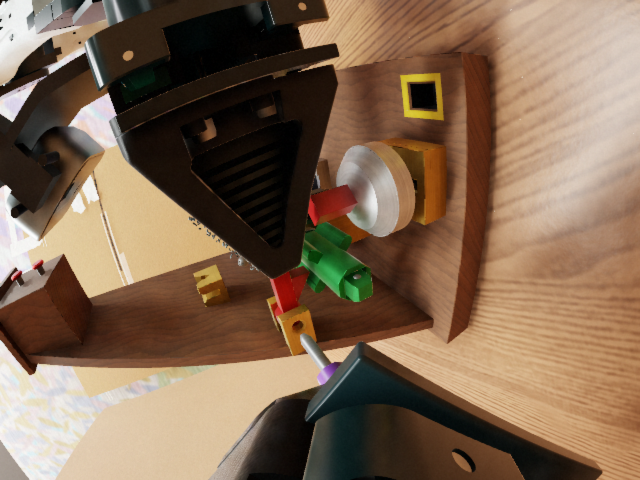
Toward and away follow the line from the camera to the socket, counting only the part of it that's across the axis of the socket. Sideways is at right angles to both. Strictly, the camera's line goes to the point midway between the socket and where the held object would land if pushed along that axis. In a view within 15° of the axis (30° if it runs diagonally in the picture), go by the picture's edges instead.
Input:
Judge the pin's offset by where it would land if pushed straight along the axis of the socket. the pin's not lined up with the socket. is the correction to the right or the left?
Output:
to the right
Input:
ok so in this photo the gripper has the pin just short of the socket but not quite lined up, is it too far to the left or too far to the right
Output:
too far to the left
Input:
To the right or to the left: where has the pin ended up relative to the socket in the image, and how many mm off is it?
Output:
To the left, 1.0 mm
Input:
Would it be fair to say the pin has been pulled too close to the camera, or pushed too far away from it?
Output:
pulled
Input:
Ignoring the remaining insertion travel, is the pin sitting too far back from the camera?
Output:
No.
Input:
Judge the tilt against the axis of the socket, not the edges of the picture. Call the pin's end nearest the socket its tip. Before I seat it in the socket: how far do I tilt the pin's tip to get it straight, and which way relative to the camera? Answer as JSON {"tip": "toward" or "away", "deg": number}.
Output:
{"tip": "away", "deg": 7}
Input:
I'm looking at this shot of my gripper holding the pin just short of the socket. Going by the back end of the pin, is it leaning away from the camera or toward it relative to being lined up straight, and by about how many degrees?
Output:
Away from the camera, 7°
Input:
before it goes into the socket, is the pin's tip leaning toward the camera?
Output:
yes
